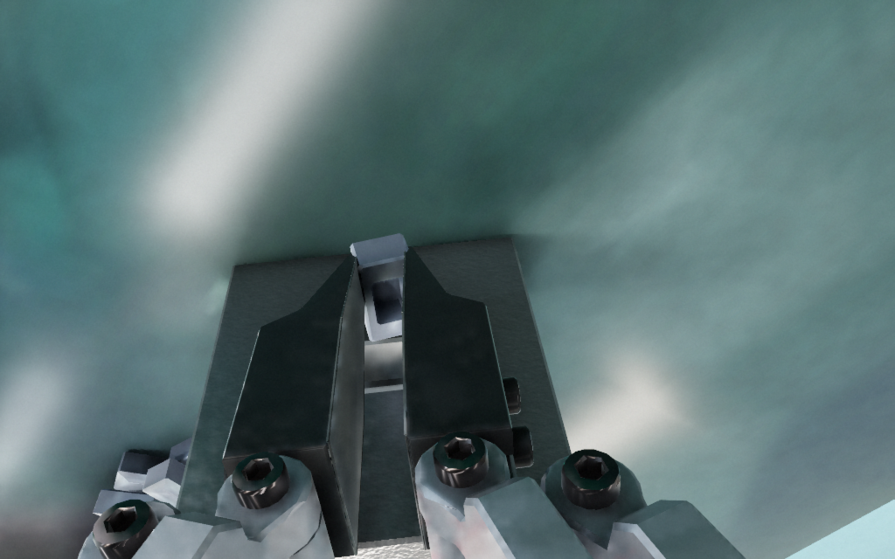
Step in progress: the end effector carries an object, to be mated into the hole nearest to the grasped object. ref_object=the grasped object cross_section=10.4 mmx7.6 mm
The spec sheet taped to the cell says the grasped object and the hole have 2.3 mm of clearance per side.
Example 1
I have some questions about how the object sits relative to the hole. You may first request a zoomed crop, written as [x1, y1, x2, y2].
[320, 220, 530, 430]
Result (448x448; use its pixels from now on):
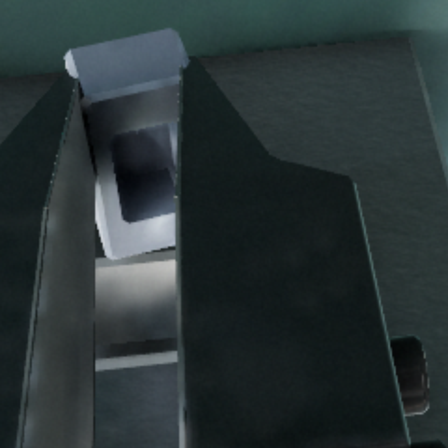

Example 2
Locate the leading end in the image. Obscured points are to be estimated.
(153, 225)

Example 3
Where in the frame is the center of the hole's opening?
(143, 307)

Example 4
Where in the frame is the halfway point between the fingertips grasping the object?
(138, 74)

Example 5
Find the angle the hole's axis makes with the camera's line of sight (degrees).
43

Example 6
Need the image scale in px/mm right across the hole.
10.1

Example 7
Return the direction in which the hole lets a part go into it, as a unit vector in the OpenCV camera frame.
[0.06, 0.76, 0.65]

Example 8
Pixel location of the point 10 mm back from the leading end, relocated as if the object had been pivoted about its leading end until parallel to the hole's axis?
(141, 147)

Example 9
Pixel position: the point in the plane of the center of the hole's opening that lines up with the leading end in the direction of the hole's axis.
(164, 292)

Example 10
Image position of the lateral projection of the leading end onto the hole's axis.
(131, 241)

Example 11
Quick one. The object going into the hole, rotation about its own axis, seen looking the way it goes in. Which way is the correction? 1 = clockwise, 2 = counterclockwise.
1

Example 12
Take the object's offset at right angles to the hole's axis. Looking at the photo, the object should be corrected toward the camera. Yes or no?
Yes

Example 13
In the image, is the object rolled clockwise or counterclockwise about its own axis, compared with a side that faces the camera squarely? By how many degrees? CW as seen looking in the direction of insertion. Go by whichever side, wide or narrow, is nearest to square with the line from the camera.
7° counterclockwise

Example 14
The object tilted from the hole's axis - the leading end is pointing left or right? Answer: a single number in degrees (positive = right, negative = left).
0

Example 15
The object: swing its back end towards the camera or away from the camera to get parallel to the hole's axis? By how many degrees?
1° towards

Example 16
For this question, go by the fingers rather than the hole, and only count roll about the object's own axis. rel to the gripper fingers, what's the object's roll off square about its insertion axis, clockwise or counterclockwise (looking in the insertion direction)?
counterclockwise

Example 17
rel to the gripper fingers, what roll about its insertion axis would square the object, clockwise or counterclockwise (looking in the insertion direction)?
clockwise
